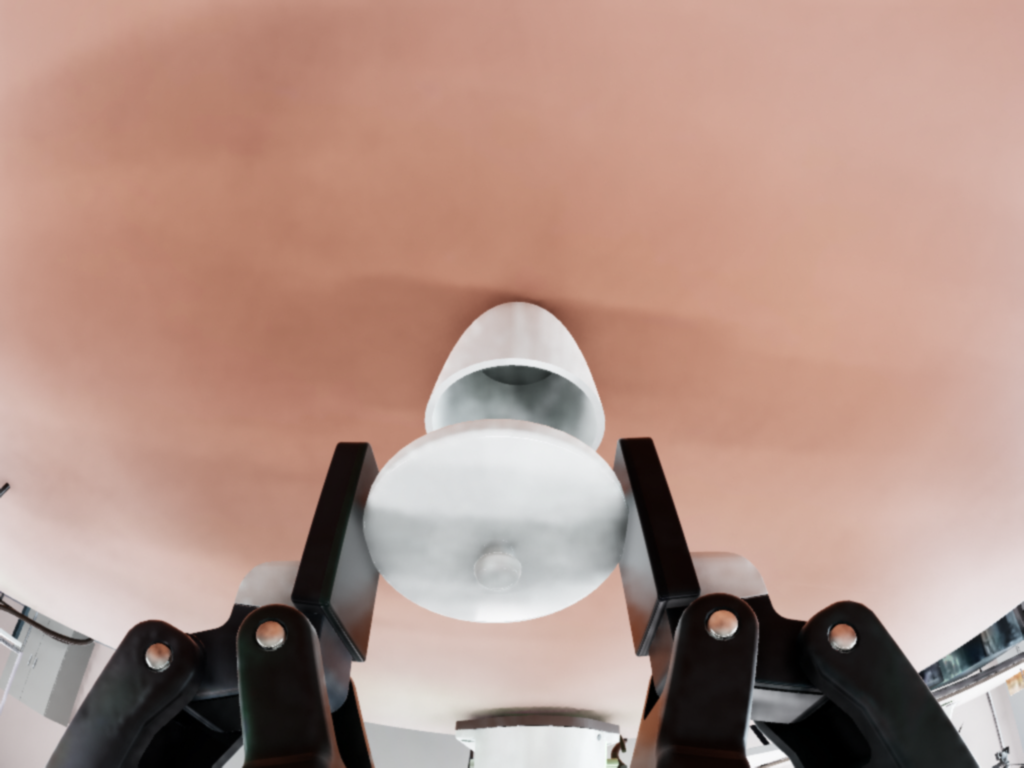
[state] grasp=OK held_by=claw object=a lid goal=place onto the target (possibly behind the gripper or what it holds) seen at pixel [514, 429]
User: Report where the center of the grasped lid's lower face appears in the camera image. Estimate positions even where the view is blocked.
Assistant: [496, 529]

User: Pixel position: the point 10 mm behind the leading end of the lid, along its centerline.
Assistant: [497, 566]

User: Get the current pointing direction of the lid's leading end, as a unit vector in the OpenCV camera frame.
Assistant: [-0.04, -0.45, 0.89]

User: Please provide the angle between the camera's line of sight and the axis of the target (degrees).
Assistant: 46

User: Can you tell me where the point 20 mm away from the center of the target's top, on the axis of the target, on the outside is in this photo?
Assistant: [512, 498]

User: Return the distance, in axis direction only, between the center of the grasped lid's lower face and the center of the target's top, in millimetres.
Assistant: 29.4

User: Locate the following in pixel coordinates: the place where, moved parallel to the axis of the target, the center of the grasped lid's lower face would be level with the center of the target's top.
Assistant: [502, 422]

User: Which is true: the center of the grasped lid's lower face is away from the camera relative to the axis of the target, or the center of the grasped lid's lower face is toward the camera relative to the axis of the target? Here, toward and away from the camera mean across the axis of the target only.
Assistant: toward

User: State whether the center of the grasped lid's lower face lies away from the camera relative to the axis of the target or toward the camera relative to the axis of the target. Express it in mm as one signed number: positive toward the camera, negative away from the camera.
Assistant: 2.2

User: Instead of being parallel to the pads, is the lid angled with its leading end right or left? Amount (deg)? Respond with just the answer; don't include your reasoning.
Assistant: 1 degree left

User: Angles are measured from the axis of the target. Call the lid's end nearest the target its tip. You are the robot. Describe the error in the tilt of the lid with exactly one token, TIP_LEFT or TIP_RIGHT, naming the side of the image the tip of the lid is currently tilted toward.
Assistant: TIP_LEFT

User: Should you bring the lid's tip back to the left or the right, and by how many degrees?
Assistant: The right, 4°

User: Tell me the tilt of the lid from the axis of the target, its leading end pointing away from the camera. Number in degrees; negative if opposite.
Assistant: 14

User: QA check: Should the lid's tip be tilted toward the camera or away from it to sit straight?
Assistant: The tip should be tilted 14° toward the camera.
